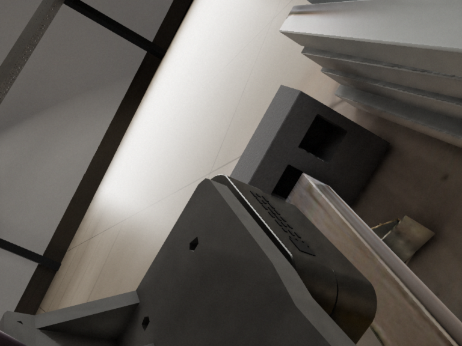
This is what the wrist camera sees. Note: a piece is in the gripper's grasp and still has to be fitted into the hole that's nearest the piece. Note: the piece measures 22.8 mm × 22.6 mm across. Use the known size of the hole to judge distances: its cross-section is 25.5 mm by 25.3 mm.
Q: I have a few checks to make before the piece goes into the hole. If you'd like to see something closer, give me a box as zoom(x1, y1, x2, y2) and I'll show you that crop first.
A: zoom(260, 120, 380, 240)
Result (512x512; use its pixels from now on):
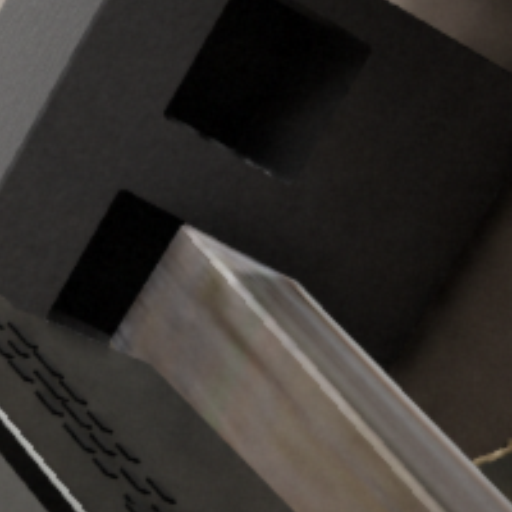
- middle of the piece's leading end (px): (204, 314)
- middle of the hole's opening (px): (146, 291)
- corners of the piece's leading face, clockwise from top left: (183, 222), (301, 284), (224, 404), (106, 345)
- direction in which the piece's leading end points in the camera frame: [-0.14, -0.32, 0.94]

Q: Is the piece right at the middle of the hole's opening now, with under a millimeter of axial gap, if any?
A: no
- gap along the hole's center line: 7.5 mm
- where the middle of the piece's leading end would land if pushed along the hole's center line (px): (188, 300)
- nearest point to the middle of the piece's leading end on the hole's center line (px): (160, 305)
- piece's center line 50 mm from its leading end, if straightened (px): (329, 427)

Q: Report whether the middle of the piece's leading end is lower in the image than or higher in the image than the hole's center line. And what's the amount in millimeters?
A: lower, 1.9 mm

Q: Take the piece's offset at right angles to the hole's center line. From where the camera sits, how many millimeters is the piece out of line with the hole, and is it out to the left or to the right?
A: 7.2 mm, to the right

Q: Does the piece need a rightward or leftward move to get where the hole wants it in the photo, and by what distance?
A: Leftward, 7.2 mm

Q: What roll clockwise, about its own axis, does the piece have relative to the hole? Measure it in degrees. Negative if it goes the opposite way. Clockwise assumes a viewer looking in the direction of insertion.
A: 0

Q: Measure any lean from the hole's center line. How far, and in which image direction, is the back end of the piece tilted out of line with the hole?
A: 2° to the left

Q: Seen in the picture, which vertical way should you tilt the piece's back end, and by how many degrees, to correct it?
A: Up, 3°

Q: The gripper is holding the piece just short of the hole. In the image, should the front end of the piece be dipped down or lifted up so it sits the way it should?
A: down

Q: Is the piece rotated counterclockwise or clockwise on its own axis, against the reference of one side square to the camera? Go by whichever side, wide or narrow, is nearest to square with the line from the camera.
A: counterclockwise
